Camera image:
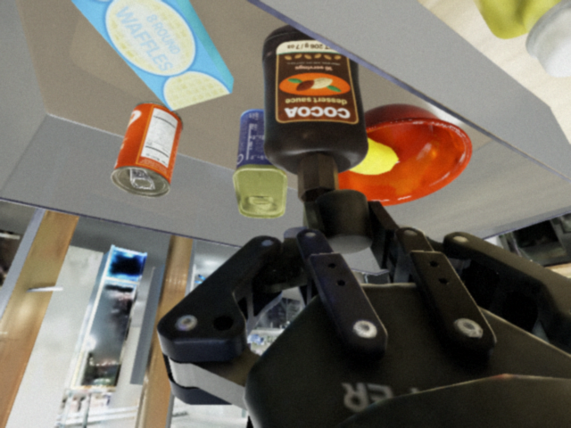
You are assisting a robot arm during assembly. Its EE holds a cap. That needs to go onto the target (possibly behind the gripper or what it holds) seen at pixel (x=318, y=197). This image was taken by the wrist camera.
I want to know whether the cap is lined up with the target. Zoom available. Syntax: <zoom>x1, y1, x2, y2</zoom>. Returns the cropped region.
<zoom>280, 140, 420, 280</zoom>
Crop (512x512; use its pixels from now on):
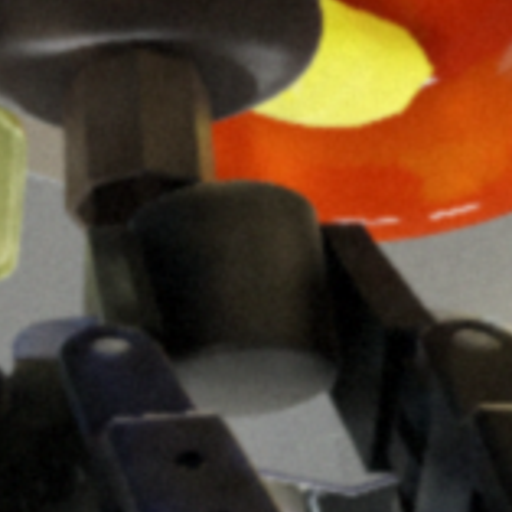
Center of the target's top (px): [141, 210]
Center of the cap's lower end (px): [218, 230]
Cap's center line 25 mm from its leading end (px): [235, 379]
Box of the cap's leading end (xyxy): [122, 177, 317, 274]
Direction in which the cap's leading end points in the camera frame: [-0.01, -0.89, 0.46]
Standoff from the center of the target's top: 7.8 mm
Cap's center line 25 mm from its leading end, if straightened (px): [232, 379]
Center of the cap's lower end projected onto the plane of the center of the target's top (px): [214, 187]
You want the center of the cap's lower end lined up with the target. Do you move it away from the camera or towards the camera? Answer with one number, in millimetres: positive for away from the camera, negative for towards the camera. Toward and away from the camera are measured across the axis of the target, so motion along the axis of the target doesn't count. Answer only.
5.2
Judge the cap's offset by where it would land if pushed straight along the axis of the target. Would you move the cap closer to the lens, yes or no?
No
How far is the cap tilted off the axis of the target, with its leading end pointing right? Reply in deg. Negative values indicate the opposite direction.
-1
